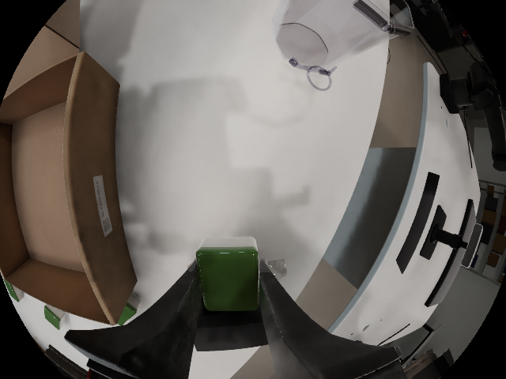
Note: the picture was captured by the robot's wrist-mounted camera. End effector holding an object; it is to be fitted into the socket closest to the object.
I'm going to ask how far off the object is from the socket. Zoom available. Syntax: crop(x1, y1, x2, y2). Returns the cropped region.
crop(150, 200, 310, 360)
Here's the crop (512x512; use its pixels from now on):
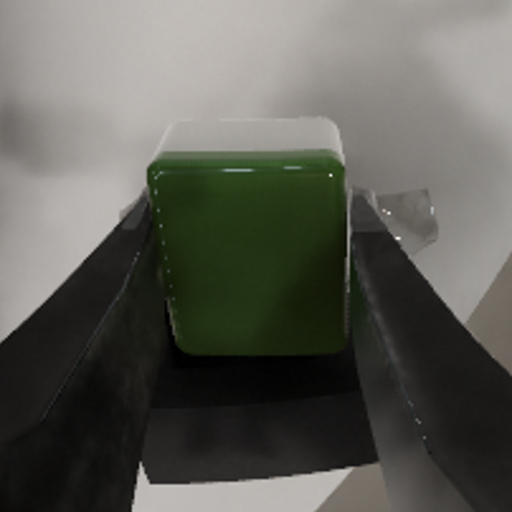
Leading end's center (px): (263, 325)
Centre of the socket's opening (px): (237, 329)
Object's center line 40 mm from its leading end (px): (248, 158)
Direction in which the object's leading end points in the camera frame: [0.02, 0.99, 0.12]
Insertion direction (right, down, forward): [0.00, 0.99, 0.17]
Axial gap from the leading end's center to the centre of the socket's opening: 7 mm
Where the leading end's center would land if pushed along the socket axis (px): (265, 347)

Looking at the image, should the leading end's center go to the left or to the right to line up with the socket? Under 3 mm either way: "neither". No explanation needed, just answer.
Left

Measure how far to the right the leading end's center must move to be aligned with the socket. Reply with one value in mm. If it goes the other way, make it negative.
-6

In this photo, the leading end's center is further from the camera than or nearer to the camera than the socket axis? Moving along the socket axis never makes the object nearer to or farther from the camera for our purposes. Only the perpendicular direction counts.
Nearer

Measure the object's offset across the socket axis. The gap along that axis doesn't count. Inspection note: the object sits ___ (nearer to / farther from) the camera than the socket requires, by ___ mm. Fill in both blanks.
Nearer to, 7 mm

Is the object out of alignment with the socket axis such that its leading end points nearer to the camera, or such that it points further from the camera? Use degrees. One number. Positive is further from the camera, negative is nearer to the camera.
-3

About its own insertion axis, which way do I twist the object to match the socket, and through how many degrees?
Counterclockwise, through 8 degrees.

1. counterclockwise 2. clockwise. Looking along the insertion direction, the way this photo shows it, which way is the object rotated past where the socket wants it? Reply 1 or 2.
2
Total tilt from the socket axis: 3 deg
